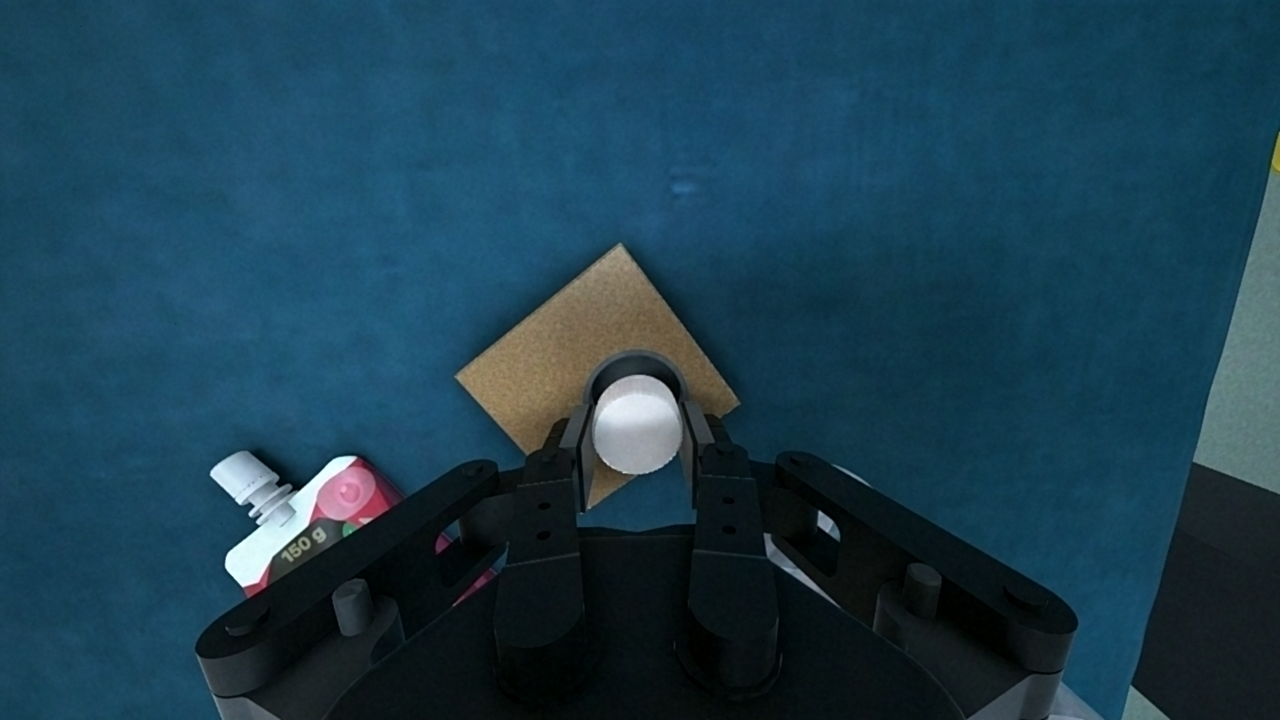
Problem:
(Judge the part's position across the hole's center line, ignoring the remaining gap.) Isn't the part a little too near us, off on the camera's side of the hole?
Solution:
No
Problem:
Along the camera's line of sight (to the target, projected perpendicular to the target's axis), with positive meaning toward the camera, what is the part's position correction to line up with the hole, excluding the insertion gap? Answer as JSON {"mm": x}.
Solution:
{"mm": 5.1}
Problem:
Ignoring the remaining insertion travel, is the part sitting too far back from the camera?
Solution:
Yes.
